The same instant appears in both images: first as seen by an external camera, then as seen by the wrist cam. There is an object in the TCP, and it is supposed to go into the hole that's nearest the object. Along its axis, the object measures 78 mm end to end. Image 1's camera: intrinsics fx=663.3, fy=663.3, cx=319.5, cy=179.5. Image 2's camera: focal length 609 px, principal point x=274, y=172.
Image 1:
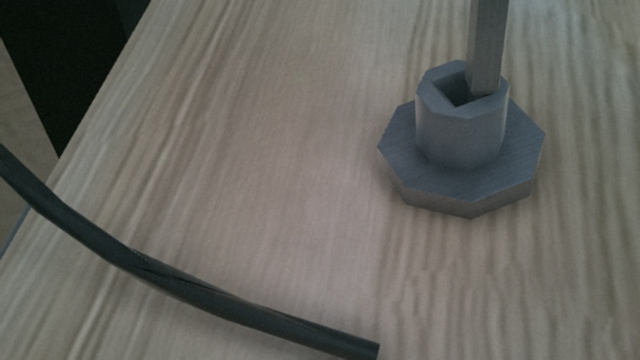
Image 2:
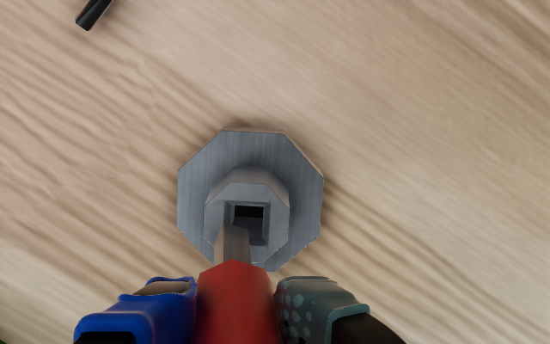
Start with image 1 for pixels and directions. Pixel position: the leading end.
x=481, y=89
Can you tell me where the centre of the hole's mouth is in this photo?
x=462, y=87
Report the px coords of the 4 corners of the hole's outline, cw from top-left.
x=432, y=82, x=470, y=68, x=493, y=92, x=453, y=107
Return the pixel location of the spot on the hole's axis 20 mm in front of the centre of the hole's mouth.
x=464, y=26
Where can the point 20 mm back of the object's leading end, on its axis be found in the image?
x=487, y=22
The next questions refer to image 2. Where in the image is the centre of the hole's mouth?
x=246, y=223
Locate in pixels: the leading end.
x=231, y=234
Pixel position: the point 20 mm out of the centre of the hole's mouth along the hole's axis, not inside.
x=242, y=248
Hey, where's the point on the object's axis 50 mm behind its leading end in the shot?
x=235, y=336
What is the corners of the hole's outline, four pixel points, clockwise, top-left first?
x=226, y=201, x=268, y=204, x=266, y=244, x=224, y=242
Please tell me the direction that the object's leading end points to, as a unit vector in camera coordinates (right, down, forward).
[-0.09, -0.33, 0.94]
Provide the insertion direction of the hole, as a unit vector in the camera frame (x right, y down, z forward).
[0.00, -0.24, 0.97]
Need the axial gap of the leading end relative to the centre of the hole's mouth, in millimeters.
1.0 mm
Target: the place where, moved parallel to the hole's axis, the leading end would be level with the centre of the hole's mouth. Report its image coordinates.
x=231, y=233
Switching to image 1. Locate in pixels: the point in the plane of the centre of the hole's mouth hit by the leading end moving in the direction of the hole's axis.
x=480, y=91
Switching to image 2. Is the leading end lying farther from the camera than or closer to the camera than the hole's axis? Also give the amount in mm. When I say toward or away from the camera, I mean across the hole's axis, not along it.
Farther, 3.8 mm
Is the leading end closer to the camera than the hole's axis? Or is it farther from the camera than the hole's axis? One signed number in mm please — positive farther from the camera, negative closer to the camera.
3.8
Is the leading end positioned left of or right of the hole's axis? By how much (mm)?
Left, 3.8 mm
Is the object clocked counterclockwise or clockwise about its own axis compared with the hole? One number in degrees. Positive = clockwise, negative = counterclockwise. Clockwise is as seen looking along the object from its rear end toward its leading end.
17
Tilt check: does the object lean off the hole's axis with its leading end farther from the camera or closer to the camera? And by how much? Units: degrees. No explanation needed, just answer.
Closer, 4 degrees
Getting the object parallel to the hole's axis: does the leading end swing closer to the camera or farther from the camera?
Farther
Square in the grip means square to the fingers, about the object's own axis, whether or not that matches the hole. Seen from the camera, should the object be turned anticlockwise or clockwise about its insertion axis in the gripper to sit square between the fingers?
Anticlockwise
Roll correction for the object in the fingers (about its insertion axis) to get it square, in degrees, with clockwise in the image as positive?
-18°
